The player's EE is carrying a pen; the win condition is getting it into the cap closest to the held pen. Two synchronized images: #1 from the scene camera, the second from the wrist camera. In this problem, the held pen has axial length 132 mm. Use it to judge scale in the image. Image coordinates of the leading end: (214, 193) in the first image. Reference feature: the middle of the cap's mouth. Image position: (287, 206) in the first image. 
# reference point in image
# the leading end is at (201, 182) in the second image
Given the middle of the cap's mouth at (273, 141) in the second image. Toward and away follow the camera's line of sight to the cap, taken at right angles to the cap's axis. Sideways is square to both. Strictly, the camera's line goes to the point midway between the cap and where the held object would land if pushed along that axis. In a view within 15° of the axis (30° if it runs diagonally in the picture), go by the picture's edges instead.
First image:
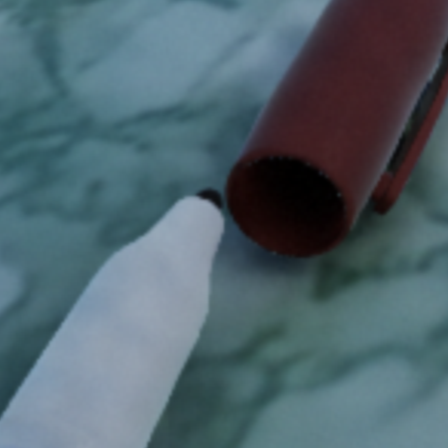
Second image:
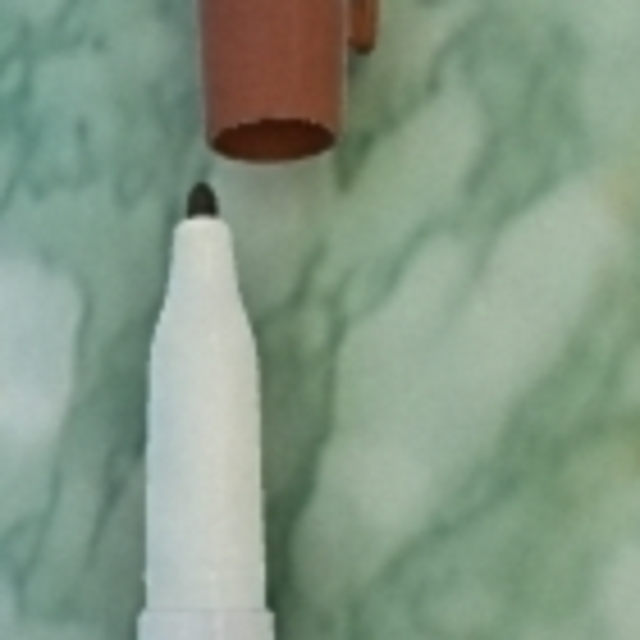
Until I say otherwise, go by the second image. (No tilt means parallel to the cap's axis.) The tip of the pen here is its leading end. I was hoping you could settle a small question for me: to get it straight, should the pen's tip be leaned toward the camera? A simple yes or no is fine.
Yes

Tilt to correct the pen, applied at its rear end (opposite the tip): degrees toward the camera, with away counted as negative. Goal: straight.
-3.3°
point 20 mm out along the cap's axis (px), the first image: (198, 382)
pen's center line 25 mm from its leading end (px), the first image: (84, 415)
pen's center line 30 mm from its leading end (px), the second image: (205, 576)
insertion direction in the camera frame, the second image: [-0.01, -1.00, -0.02]
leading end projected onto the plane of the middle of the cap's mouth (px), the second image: (201, 141)
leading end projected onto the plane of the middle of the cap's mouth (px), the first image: (228, 171)

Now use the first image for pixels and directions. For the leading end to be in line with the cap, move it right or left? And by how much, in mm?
right, 5 mm

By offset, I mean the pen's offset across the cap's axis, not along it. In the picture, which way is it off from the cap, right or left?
left
